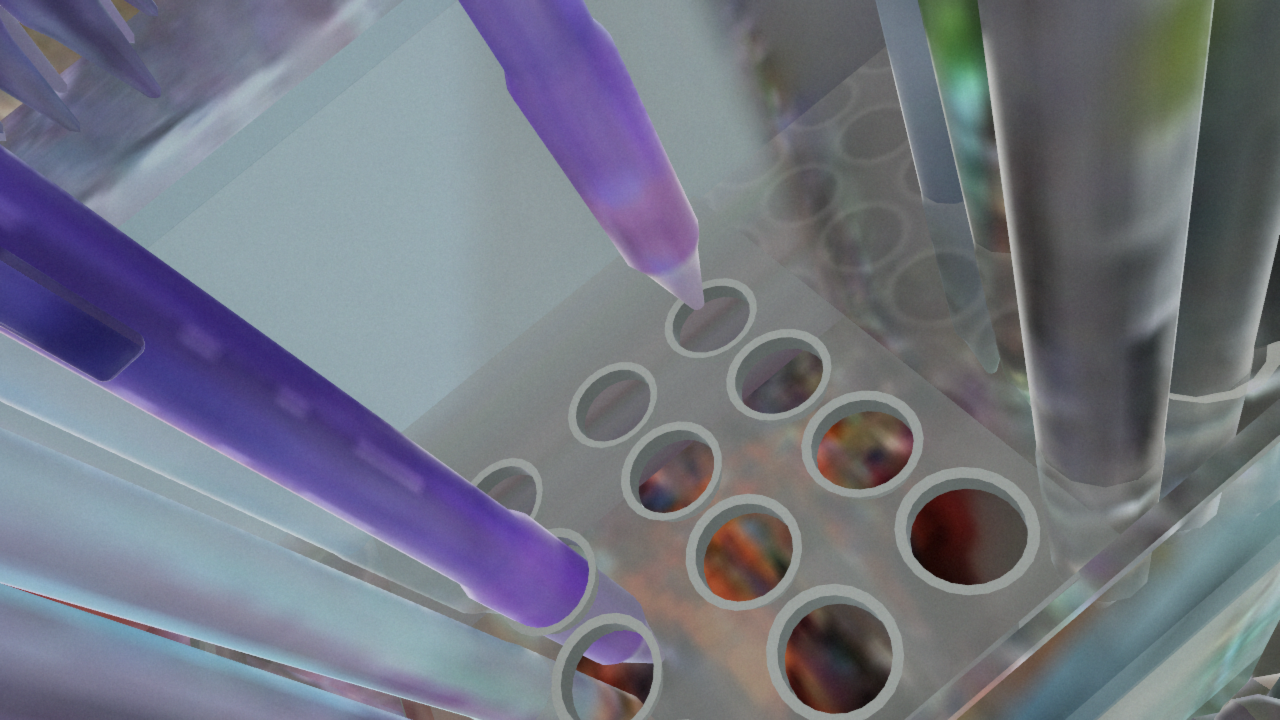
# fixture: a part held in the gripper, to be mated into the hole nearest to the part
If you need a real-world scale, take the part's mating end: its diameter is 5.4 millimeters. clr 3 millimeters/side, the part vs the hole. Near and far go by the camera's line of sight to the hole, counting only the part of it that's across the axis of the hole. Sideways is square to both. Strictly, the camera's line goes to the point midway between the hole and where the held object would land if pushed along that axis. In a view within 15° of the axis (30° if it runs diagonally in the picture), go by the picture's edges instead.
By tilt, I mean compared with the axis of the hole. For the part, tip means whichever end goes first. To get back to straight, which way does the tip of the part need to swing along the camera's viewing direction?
Toward the camera
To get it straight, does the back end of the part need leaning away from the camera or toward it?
Away from the camera
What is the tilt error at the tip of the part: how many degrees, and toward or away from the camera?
5° away from the camera
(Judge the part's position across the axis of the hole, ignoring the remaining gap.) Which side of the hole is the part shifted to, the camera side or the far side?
The far side, 1.5 mm.
